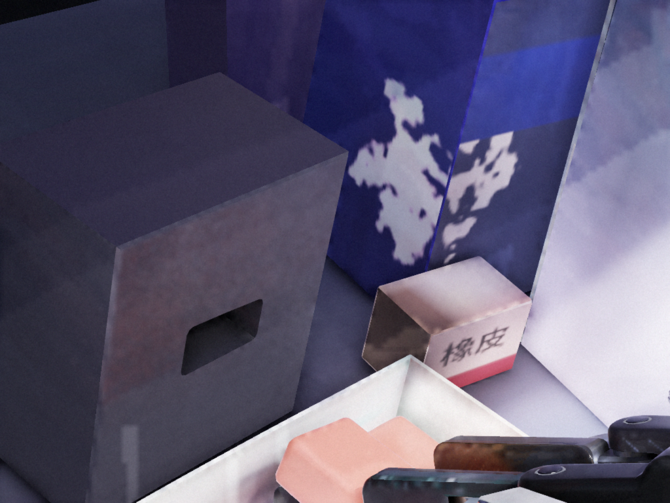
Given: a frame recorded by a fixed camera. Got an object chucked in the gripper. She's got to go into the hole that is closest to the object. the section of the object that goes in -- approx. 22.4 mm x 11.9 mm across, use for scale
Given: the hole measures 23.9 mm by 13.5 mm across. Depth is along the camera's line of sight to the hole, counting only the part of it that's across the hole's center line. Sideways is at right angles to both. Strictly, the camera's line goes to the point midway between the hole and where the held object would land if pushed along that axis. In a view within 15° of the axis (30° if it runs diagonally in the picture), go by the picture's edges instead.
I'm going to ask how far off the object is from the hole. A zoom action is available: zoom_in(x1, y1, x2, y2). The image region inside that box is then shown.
zoom_in(110, 143, 470, 503)
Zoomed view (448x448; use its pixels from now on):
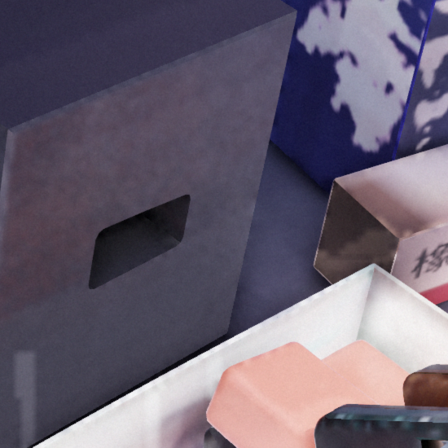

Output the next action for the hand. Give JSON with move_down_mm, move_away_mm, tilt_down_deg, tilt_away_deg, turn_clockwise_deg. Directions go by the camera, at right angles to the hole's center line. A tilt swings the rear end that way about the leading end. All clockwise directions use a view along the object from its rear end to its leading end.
{"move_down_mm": -7.7, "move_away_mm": -4.4, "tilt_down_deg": -1, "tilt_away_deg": -4, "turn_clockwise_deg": -11}

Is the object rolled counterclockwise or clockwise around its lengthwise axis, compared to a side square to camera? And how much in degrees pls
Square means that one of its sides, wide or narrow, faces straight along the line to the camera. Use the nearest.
Counterclockwise, 36 deg

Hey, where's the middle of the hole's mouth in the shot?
x=140, y=238

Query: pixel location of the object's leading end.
x=249, y=374

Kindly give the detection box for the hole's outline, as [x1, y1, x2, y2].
[88, 195, 190, 289]

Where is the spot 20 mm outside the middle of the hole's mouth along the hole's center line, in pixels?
x=221, y=297

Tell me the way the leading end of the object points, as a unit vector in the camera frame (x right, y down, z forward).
[-0.74, -0.52, 0.42]

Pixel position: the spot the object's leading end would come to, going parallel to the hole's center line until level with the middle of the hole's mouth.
x=124, y=280
